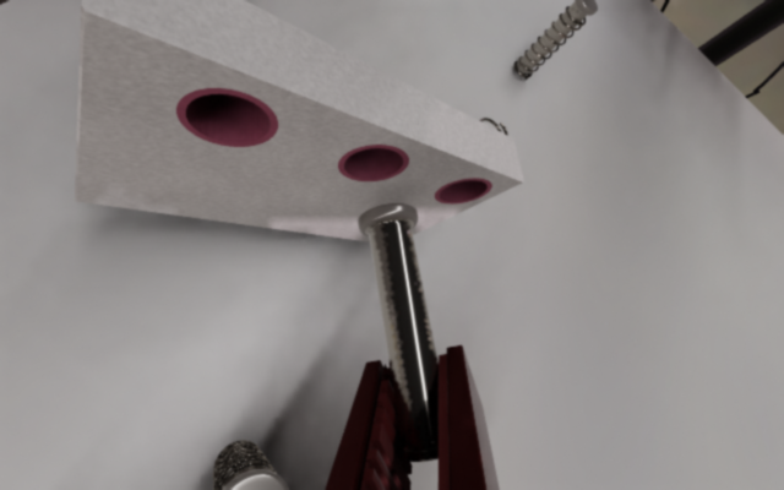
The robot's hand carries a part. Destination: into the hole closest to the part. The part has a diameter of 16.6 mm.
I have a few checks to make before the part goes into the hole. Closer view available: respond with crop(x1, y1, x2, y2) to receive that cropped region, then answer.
crop(170, 20, 580, 430)
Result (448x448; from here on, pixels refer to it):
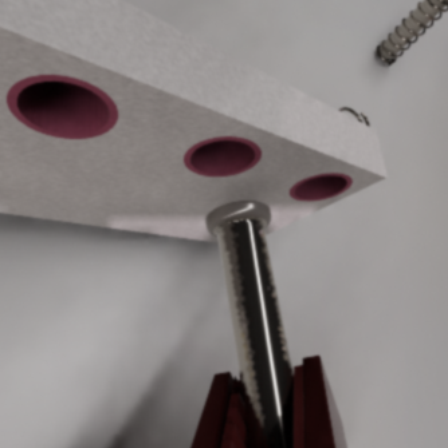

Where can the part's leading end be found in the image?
x=237, y=213

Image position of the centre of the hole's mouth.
x=222, y=158

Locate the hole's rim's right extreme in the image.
x=255, y=154

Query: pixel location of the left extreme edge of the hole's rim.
x=190, y=162

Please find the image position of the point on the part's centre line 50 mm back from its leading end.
x=275, y=425

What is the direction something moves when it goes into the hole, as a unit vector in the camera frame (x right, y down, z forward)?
[-0.11, -0.95, 0.30]

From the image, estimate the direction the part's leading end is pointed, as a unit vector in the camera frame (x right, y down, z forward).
[-0.17, -0.94, 0.31]

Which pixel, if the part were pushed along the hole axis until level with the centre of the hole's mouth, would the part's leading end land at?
x=230, y=157

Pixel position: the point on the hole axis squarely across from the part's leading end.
x=229, y=214

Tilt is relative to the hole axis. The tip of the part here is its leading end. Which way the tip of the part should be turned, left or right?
It should be turned to the right.

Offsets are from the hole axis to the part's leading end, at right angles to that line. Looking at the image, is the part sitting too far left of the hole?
No

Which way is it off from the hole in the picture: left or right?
Right

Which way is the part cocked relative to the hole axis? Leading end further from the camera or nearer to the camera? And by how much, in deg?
further, 1°
